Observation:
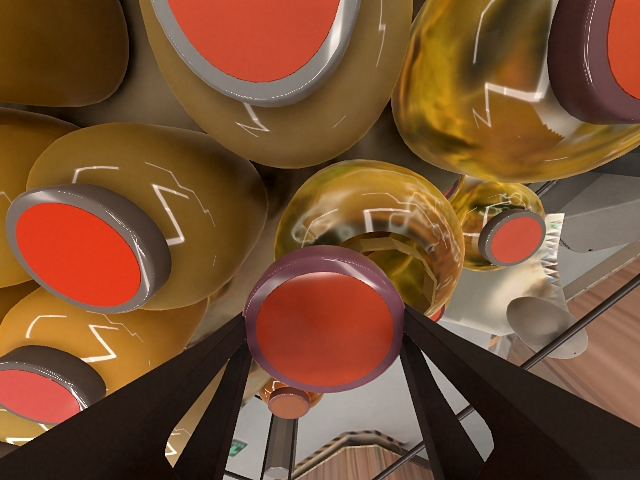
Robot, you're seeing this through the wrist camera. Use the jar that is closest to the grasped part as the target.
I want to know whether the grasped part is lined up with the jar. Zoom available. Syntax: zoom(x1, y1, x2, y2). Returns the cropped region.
zoom(80, 110, 450, 480)
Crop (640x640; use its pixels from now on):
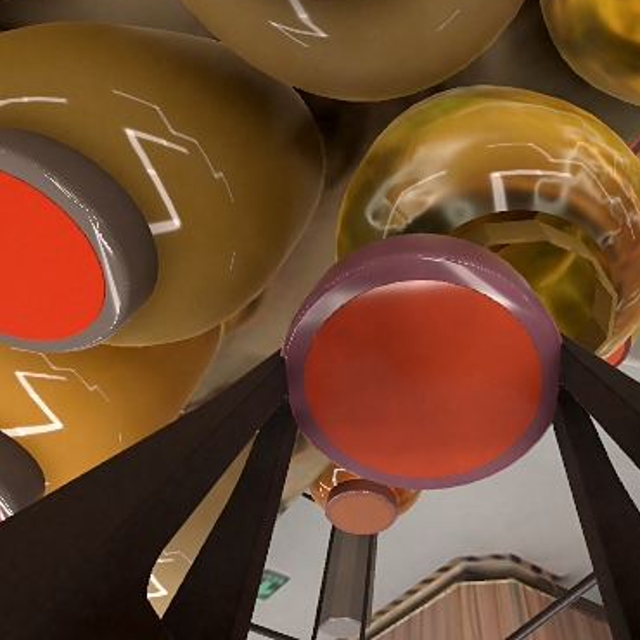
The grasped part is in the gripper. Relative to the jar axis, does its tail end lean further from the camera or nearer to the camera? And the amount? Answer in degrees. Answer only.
6.8° nearer
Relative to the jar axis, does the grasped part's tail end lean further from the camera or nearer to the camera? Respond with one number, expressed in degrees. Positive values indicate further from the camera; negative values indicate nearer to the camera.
-6.8
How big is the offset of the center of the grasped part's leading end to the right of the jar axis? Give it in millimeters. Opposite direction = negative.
-29.5
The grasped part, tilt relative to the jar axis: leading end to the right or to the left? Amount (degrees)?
1.5° left
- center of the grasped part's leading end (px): [422, 351]
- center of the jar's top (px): [517, 324]
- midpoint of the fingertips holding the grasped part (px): [422, 351]
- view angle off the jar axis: 40.6°
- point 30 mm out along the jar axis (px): [546, 403]
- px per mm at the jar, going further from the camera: 2.5
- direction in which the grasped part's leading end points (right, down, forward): [0.01, -0.29, 0.96]
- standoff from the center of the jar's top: 11.6 mm
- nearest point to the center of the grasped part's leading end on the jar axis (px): [526, 350]
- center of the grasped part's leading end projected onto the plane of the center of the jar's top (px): [421, 325]
